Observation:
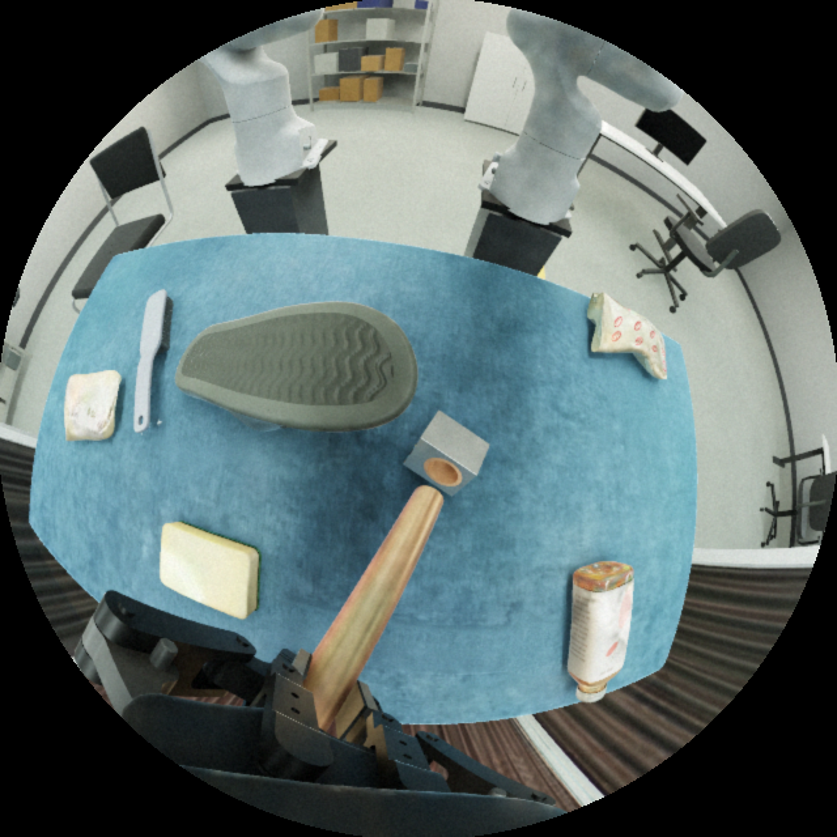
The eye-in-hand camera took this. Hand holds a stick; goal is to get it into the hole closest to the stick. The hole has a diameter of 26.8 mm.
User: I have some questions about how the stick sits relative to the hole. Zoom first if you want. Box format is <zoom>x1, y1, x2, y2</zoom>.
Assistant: <zoom>320, 410, 500, 590</zoom>
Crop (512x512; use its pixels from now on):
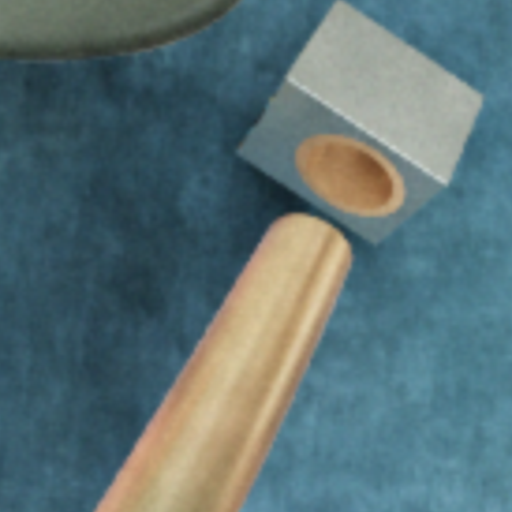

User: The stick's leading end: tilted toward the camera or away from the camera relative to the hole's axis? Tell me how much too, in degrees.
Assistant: away, 12°

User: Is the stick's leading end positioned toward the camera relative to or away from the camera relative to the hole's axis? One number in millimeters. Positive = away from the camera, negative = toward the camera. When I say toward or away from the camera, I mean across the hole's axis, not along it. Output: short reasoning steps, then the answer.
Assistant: Leading end at (310, 247), hole at (349, 177)
Gap along the axis ≈ 29.1 mm
Pushed straight in, it lands at (353, 168)
Its miss has a component of 9.6 px toward the camera
Scale that way ≈ 2.1 px/mm
Offset = 9.6 / 2.1 = 4.6 mm
Answer: -4.6

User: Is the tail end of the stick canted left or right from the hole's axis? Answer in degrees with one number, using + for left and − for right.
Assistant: -2
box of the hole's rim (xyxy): [306, 143, 393, 208]
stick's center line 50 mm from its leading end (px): (233, 394)
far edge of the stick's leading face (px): (296, 272)
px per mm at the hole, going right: 3.5
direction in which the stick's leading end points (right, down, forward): [0.36, -0.46, 0.81]
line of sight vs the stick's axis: 48°
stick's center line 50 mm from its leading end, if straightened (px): (218, 407)
